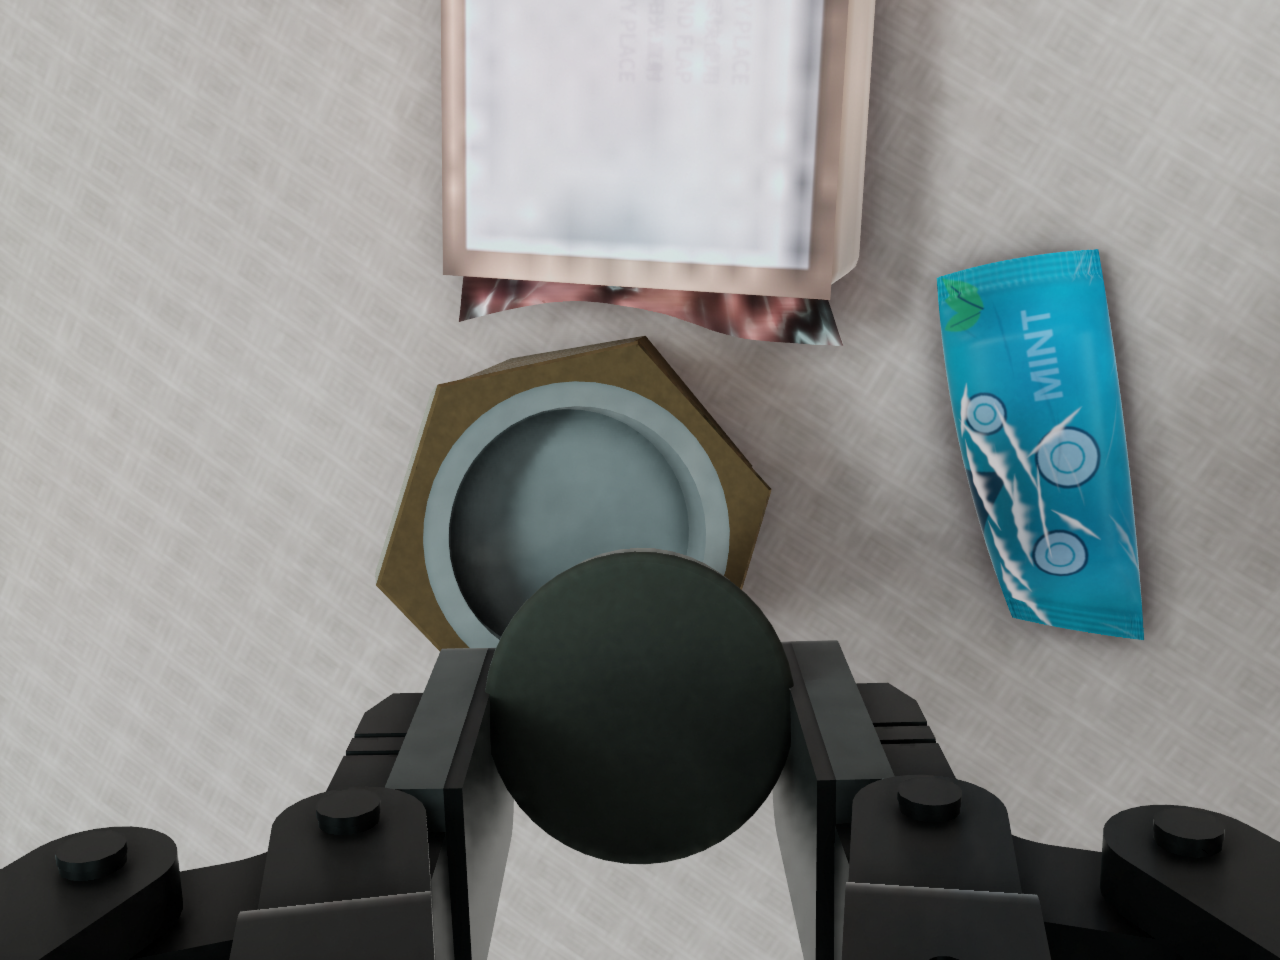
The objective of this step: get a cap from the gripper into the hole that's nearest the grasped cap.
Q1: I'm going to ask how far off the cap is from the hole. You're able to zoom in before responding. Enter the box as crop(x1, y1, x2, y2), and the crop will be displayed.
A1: crop(340, 210, 1090, 960)
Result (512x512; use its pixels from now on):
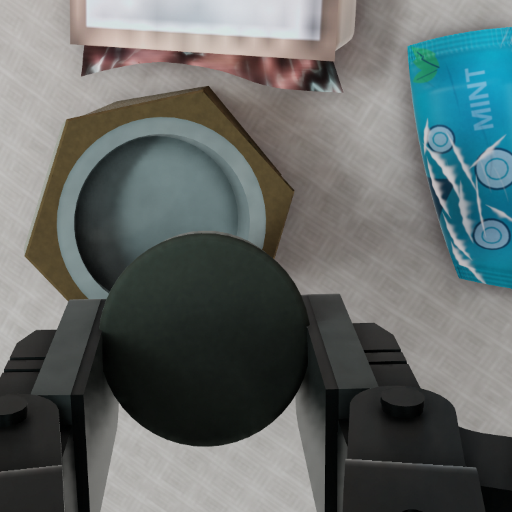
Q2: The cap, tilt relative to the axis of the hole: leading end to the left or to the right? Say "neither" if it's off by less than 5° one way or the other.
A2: Right
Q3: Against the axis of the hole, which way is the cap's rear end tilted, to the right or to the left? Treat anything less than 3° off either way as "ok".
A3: Left
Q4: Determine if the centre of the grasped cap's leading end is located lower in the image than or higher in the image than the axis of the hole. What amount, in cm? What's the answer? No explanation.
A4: Lower, 1.49 cm
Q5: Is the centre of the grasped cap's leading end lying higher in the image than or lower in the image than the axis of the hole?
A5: Lower
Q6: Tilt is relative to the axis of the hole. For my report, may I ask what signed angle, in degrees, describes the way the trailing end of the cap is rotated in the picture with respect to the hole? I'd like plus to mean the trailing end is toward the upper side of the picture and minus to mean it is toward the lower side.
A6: +2°
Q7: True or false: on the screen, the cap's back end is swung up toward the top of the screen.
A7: True
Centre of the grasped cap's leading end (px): [205, 322]
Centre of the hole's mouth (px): [163, 222]
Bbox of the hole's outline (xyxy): [74, 133, 249, 311]
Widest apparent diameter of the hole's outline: 178 px
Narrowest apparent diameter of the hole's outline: 174 px
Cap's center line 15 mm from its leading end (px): [205, 333]
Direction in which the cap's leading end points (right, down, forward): [0.01, 0.03, 1.00]
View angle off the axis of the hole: 9°
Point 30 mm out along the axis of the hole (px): [189, 231]
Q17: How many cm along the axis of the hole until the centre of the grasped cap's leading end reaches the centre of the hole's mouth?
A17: Hard to tell when looking along the axis: roughly 1.60 to 3.70 cm. A side view would help.
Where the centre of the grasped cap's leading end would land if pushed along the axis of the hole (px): [174, 297]
